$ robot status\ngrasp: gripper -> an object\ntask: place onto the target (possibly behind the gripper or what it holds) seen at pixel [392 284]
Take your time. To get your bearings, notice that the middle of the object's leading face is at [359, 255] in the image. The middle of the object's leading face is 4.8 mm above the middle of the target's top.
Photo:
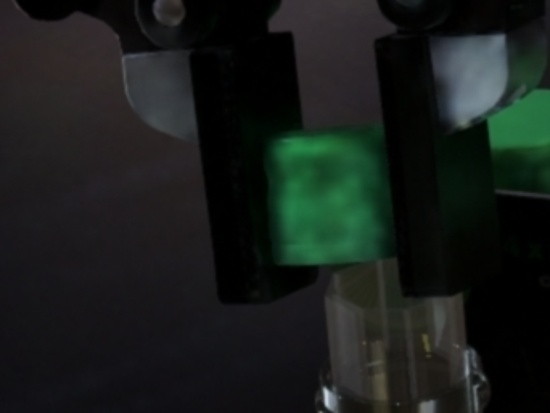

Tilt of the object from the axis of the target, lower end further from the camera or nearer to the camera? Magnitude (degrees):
nearer, 20°

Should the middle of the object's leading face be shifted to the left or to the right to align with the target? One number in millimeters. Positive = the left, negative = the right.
-4.5

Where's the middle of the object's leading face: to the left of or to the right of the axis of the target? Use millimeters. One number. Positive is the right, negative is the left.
-4.5

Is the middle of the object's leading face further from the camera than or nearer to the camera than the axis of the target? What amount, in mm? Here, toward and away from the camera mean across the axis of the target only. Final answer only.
further, 0.5 mm
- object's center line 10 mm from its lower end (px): [352, 187]
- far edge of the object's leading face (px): [359, 249]
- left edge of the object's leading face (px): [273, 263]
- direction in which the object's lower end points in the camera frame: [0.09, 0.99, 0.11]
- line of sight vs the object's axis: 86°
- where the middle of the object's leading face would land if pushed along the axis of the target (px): [362, 285]
